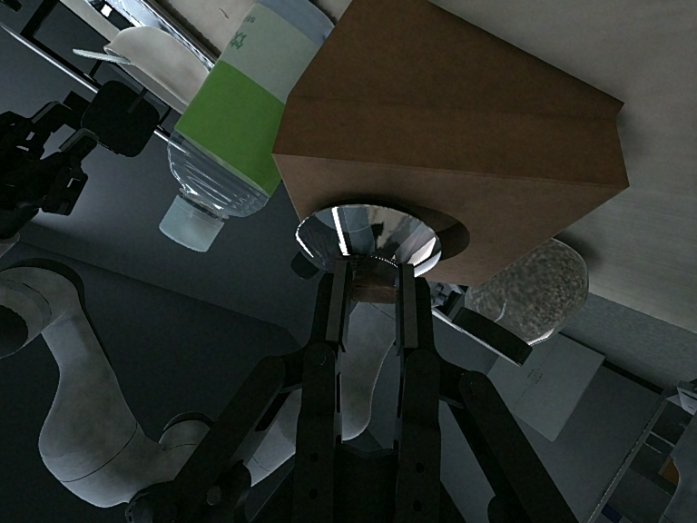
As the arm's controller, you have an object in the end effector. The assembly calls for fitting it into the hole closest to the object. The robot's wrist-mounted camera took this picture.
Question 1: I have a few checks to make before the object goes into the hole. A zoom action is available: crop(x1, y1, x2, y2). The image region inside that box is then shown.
crop(160, 30, 540, 410)
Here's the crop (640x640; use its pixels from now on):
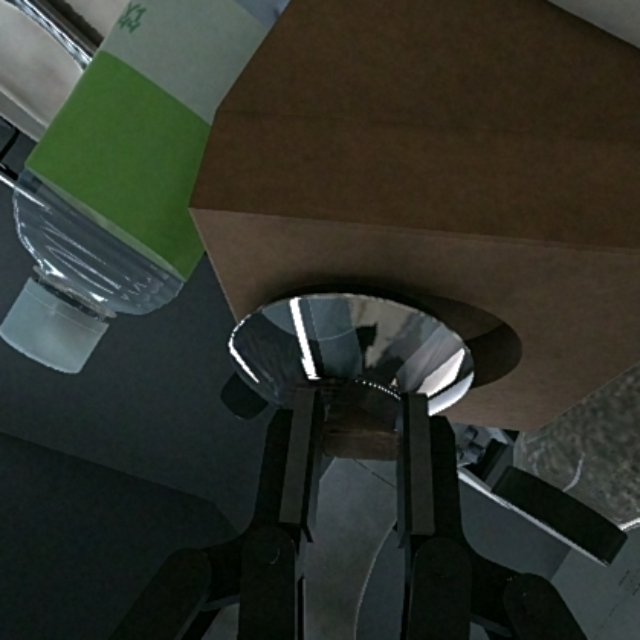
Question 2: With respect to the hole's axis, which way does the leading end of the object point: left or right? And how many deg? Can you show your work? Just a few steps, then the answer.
Leading end at (350, 354)
30 mm back along its center line: (340, 435)
If it were straight, that would be at (338, 439)
The difference has a component of 2.0 px right
At about 3.2 px/mm, that's 2.0 / 3.2 = 0.6 mm
Its rear end leans asin(0.6 / 30) = 1° that way, so its leading end points left
Answer: left, 1°
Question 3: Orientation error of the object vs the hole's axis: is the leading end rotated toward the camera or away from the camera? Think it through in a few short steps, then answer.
Leading end at (350, 354)
30 mm back along its center line: (340, 435)
If it were straight, that would be at (338, 439)
The difference has a component of 3.5 px toward the camera
At about 0.79 px/mm, that's 3.5 / 0.79 = 4.4 mm
Its rear end leans asin(4.4 / 30) = 8° that way, so its leading end points away from the camera
Answer: away
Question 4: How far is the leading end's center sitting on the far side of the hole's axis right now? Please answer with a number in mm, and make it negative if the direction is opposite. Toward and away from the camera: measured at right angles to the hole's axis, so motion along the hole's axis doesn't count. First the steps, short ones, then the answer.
Leading end at (350, 354), hole at (398, 353)
Gap along the axis ≈ 6.1 mm
Pushed straight in, it lands at (352, 337)
Its miss has a component of 11.1 px toward the camera
Scale that way ≈ 1.23 px/mm
Offset = 11.1 / 1.23 = 9.0 mm
Answer: -9.0
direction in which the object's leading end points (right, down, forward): [0.13, -0.87, 0.47]
